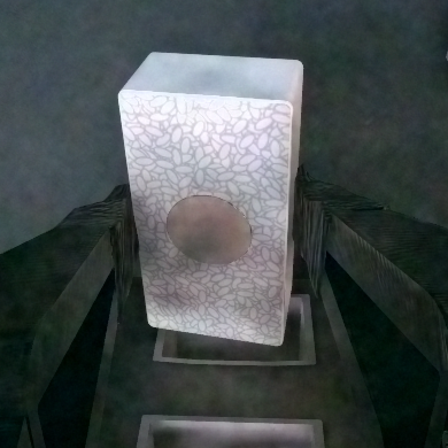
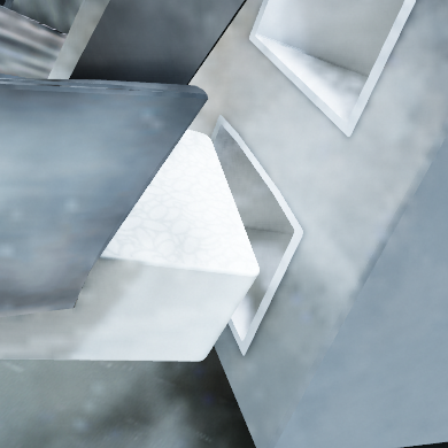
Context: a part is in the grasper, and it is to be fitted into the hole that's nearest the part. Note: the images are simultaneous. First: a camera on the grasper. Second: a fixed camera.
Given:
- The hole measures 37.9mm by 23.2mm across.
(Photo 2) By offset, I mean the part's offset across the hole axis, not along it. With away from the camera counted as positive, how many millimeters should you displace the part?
1.8 mm
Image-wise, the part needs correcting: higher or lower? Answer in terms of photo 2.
Higher
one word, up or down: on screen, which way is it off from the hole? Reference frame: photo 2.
down
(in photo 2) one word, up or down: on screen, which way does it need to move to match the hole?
up
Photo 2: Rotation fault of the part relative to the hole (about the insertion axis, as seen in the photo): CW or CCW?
CW
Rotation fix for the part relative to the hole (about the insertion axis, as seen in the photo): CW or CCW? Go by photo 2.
CCW
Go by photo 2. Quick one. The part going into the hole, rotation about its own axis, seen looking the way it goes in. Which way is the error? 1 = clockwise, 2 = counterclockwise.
1
